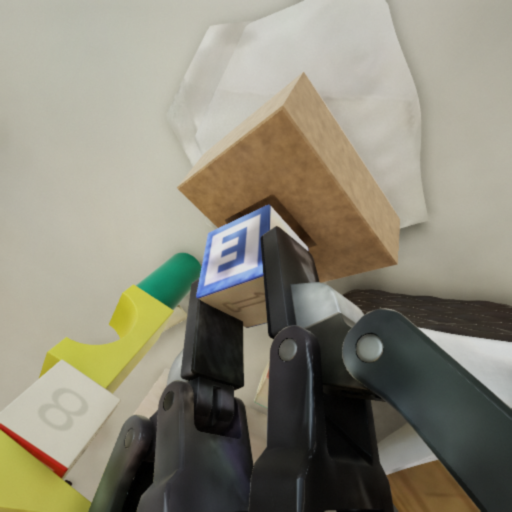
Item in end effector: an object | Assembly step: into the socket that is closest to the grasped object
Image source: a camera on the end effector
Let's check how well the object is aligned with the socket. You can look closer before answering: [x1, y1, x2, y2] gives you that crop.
[170, 80, 400, 310]
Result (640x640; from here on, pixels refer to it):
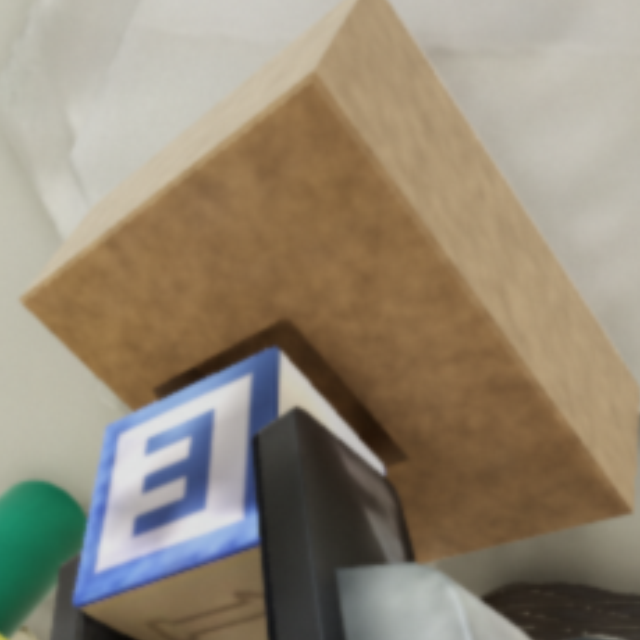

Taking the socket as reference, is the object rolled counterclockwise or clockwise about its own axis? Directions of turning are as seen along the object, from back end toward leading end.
clockwise

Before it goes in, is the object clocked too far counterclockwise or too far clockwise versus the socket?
clockwise

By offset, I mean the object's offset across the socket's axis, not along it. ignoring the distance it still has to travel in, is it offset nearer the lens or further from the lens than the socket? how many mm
nearer the lens, 6.9 mm

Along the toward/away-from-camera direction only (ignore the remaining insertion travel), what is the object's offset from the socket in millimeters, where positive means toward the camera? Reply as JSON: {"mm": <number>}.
{"mm": 6.9}

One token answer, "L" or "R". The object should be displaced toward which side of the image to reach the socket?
R

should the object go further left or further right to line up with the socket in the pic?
further right

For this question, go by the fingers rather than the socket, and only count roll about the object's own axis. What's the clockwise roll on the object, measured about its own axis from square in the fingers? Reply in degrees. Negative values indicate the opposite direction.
+7

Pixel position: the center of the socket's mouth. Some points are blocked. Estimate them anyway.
x=276, y=423

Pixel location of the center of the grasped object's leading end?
x=247, y=445

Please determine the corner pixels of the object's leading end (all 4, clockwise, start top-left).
x=104, y=424, x=276, y=342, x=386, y=465, x=225, y=524

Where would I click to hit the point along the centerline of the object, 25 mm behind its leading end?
x=238, y=592

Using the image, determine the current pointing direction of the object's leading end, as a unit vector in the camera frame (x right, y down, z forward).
[0.05, -0.80, 0.60]

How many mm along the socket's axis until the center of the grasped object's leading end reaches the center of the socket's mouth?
12.6 mm

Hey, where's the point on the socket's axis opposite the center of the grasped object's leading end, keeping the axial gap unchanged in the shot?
x=252, y=479

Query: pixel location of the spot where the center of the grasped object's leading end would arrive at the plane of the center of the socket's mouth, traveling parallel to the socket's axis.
x=272, y=389

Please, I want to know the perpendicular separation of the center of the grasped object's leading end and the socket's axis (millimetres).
7.4 mm
